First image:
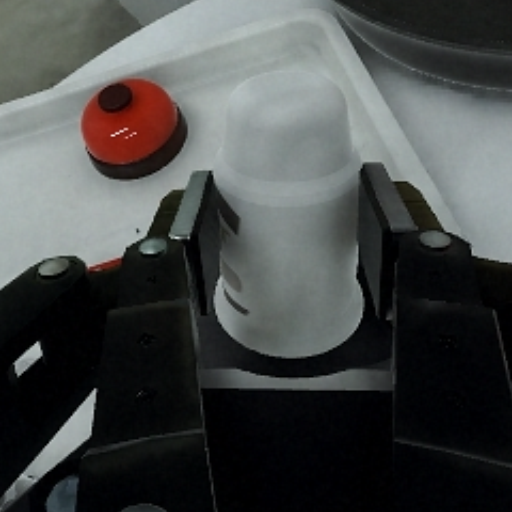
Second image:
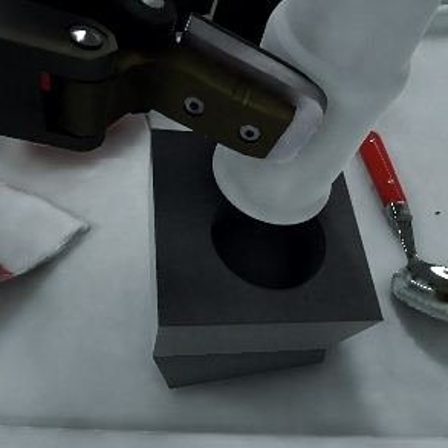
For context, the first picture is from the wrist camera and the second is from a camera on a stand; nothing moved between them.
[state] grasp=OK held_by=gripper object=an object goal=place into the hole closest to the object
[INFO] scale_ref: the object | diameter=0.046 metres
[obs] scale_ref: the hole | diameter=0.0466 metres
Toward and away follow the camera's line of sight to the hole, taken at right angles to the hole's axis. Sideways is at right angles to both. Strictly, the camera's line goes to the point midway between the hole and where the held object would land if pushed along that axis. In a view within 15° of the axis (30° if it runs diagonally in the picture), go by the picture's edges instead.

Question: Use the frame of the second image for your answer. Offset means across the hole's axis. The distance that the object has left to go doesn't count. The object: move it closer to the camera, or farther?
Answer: Closer
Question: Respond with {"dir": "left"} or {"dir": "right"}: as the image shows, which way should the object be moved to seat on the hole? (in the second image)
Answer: {"dir": "right"}
